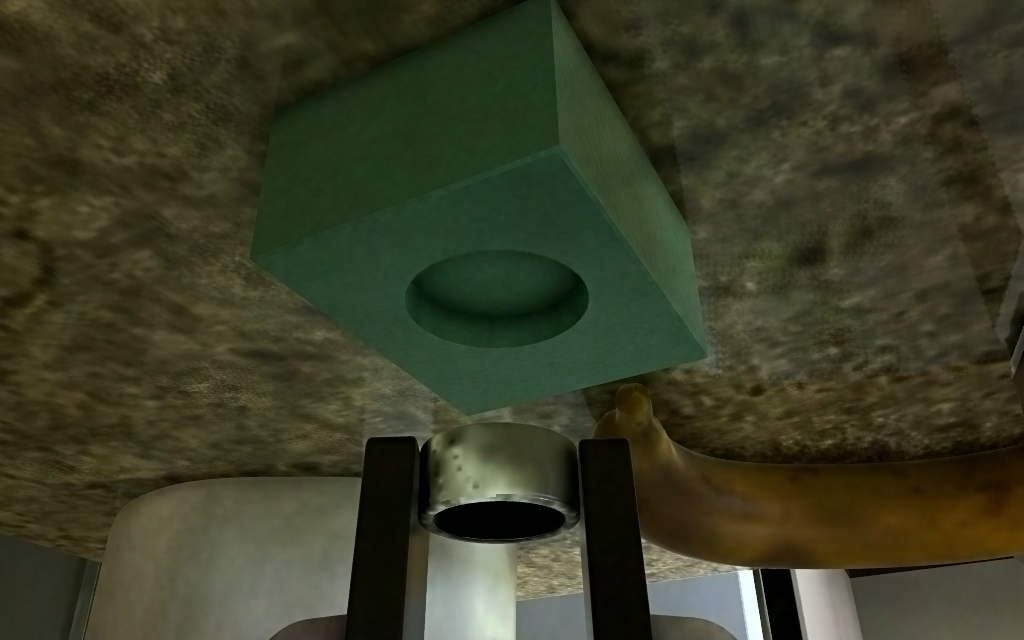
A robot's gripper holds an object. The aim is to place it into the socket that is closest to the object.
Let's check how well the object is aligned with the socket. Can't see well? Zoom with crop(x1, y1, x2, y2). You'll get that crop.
crop(250, 160, 670, 580)
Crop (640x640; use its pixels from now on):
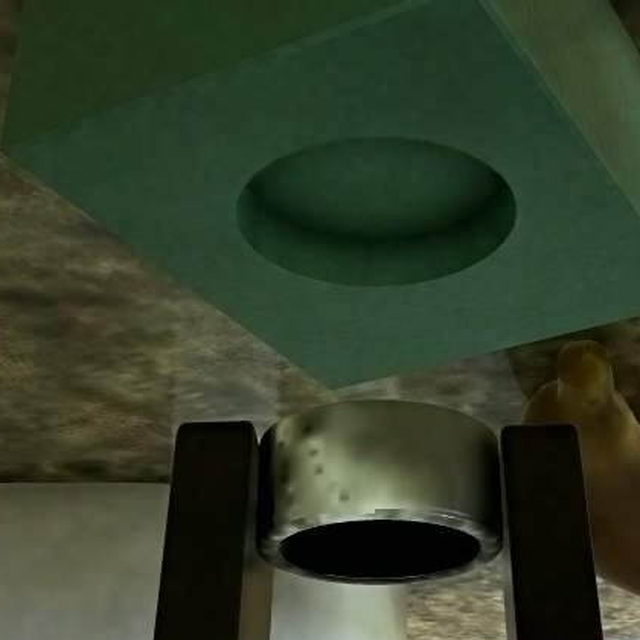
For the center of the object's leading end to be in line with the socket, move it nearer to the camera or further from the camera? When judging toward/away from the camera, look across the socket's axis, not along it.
nearer
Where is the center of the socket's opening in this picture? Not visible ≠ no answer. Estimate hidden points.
[376, 218]
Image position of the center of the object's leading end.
[379, 445]
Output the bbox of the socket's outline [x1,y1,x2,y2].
[236, 136, 516, 286]
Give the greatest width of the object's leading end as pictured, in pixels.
239 px
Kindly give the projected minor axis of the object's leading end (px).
87 px
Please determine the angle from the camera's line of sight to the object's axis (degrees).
68.8°
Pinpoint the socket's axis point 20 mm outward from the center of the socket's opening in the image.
[378, 389]
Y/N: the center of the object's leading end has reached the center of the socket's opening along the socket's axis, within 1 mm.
no
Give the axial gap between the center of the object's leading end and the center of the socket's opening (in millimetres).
24 mm
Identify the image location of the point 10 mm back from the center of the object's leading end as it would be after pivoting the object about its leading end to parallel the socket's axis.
[380, 542]
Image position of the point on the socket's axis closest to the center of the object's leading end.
[378, 427]
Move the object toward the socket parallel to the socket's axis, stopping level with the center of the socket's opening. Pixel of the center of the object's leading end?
[376, 240]
